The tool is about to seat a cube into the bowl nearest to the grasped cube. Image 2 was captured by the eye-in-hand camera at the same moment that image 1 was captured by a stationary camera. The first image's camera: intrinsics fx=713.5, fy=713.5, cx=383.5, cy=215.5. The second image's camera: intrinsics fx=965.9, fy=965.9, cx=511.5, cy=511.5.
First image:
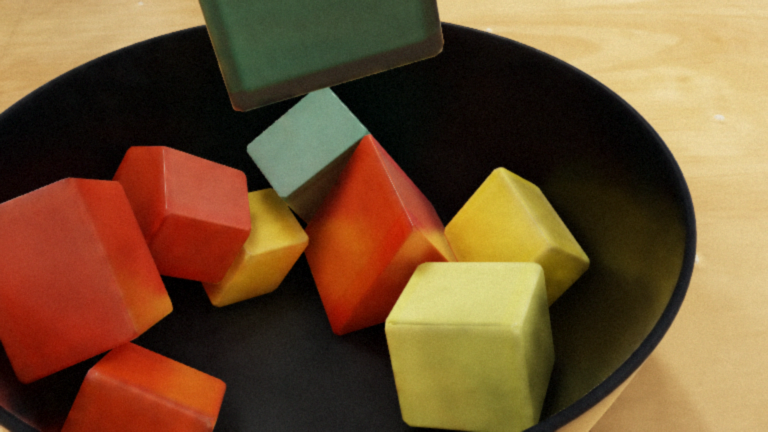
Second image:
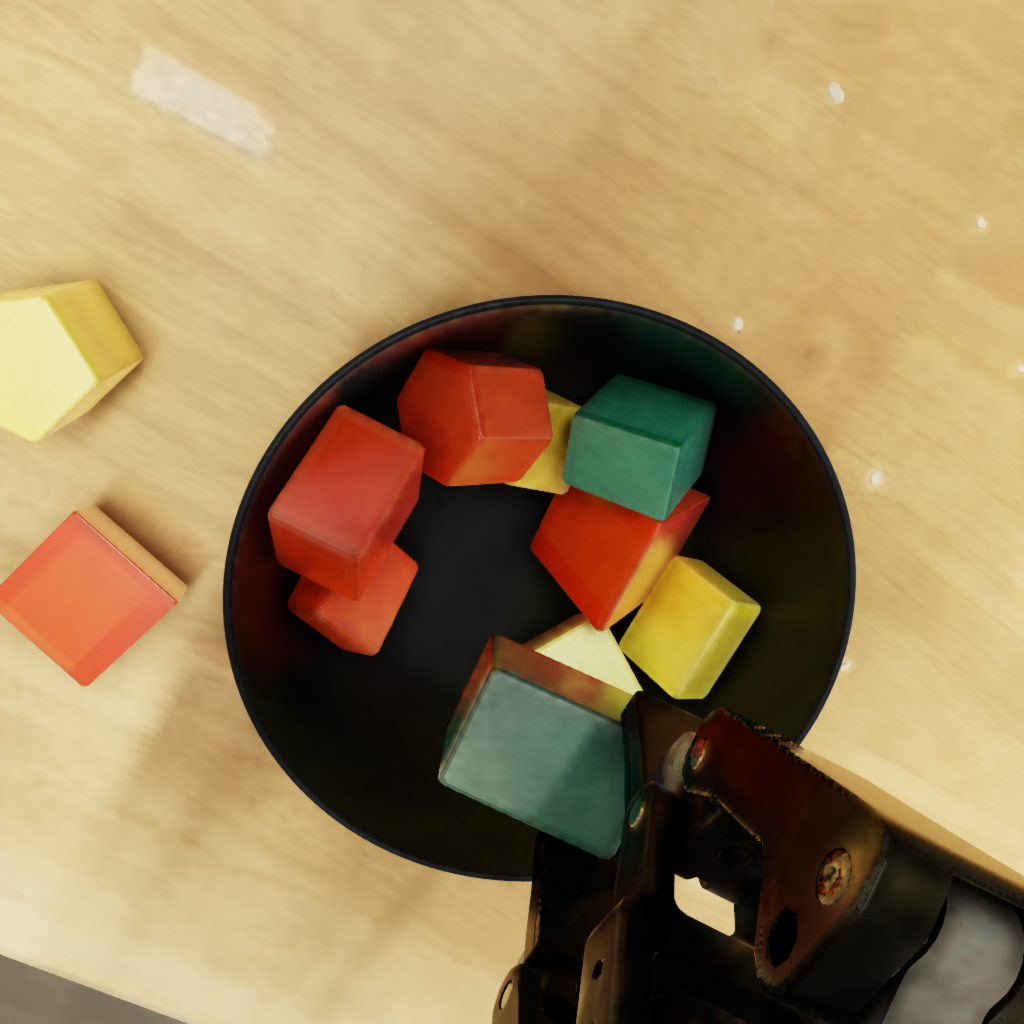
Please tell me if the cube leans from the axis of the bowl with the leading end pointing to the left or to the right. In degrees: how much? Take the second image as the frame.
right, 1 deg
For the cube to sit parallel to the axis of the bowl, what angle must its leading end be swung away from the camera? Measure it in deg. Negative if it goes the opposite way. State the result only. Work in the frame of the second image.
-14
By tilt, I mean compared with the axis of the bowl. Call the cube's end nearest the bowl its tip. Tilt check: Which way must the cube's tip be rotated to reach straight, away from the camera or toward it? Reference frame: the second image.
The tip must be rotated 14° toward the camera.
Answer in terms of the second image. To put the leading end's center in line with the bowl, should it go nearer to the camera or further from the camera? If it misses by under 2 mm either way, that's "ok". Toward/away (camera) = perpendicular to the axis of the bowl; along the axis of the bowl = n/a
nearer
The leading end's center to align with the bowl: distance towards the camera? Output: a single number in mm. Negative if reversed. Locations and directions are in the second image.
10.5
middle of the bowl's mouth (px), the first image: (315, 157)
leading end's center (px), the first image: (329, 63)
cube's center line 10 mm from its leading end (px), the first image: (317, 13)
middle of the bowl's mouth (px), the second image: (546, 619)
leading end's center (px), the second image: (544, 713)
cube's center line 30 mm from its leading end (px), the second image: (550, 755)
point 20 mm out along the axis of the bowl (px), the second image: (554, 652)
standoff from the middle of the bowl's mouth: 29.9 mm
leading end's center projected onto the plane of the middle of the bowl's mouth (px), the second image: (533, 657)
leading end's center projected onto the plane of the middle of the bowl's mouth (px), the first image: (335, 184)
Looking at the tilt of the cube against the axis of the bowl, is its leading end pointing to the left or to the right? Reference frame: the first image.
right
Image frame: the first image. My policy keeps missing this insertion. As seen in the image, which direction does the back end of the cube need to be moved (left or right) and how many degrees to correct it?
Right, 11 degrees
